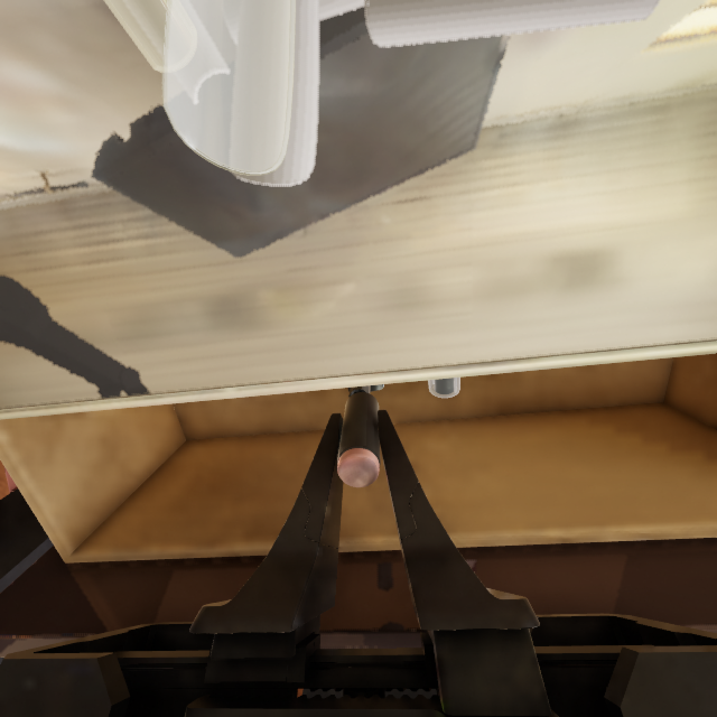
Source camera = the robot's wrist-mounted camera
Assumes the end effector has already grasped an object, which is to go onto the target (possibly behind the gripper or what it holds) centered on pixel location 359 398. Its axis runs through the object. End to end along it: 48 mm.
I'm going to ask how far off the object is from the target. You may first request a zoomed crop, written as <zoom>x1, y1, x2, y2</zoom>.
<zoom>270, 310, 410, 450</zoom>
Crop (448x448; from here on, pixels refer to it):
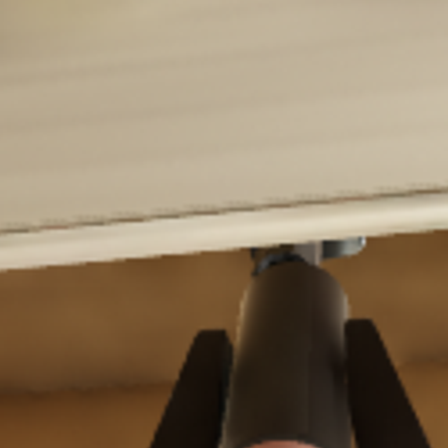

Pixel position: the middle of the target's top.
[285, 282]

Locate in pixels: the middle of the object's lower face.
[294, 309]

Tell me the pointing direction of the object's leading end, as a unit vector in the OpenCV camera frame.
[0.04, -0.35, 0.94]

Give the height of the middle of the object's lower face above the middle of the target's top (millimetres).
25.1

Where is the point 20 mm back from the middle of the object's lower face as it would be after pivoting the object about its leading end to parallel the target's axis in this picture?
[288, 379]

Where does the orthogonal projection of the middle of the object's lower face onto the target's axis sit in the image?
[277, 353]

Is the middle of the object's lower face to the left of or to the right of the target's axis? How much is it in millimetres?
2.1 mm right

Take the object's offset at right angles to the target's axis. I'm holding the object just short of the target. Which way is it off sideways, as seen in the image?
Right.

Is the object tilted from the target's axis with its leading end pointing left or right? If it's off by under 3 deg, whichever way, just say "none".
none

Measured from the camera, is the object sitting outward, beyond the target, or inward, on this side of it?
Inward

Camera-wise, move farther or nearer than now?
Farther

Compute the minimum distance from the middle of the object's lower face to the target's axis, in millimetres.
8.6

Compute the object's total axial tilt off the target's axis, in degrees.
1
